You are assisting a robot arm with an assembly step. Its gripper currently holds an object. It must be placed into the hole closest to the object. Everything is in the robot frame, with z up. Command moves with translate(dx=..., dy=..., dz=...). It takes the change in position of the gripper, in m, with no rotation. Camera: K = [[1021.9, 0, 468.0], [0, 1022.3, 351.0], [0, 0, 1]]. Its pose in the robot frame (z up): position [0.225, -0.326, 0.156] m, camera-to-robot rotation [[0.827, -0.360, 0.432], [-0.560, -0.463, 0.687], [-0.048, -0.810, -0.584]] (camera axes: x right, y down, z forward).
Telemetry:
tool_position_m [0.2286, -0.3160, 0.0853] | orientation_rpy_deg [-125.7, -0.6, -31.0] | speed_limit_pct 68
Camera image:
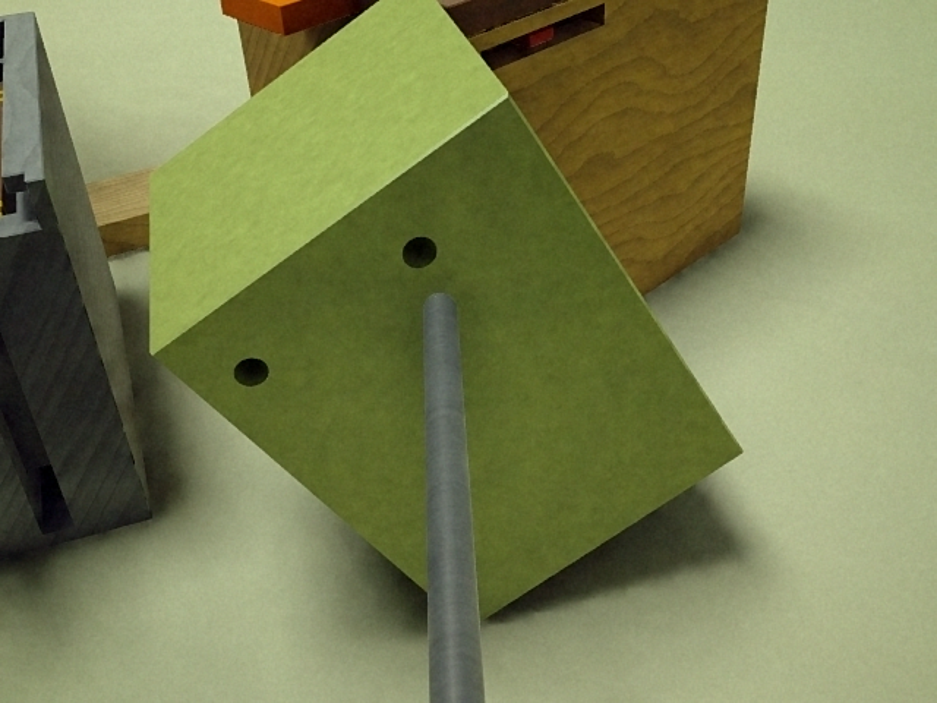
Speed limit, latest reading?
68%

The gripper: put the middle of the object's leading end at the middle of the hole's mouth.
translate(dx=0.0043, dy=0.0119, dz=0.0004)
